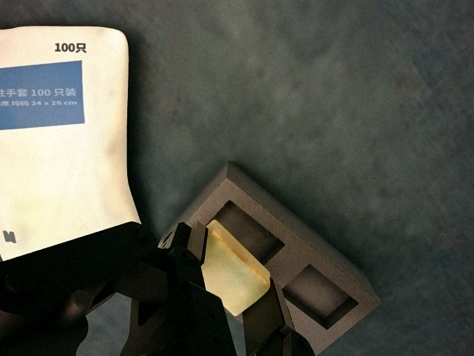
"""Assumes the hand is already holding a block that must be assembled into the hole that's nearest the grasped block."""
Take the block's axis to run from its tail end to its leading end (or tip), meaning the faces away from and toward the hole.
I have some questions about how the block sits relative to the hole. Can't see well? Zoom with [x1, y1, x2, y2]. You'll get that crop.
[110, 150, 310, 350]
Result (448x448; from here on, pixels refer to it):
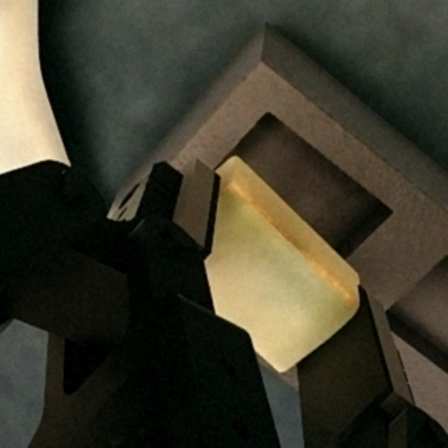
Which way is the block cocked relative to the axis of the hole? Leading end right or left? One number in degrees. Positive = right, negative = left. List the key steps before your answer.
Leading end at [259, 244]
10 mm back along its center line: [257, 268]
If it were straight, that would be at [257, 269]
The difference has a component of 0.1 px left
At about 4.57 px/mm, that's 0.1 / 4.57 = 0.0 mm
Its tail end leans asin(0.0 / 10) = 0° that way
So: 0
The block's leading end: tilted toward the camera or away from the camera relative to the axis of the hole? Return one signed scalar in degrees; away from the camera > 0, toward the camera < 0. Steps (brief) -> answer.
Leading end at [259, 244]
10 mm back along its center line: [257, 268]
If it were straight, that would be at [257, 269]
The difference has a component of 0.7 px toward the camera
At about 3.94 px/mm, that's 0.7 / 3.94 = 0.2 mm
Its tail end leans asin(0.2 / 10) = 1° that way, so its leading end points away from the camera
So: 1
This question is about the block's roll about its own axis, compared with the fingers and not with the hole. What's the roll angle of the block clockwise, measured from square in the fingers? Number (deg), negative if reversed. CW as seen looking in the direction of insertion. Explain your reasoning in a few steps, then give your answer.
Across its leading end, its midline runs from [197, 185] to [318, 300]
Square in the fingers, that would run from [191, 191] to [325, 294]
So it's rolled about 6° clockwise
So: 6
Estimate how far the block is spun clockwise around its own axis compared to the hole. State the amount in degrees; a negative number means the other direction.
6
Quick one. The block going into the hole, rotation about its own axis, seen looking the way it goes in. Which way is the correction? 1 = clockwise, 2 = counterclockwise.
2
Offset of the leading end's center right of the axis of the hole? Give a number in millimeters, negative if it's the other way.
-8.6
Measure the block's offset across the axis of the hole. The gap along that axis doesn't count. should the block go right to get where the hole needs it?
yes
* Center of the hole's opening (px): [296, 198]
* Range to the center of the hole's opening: 19.7 cm
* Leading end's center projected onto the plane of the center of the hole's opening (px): [263, 196]
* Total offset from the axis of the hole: 8.6 mm
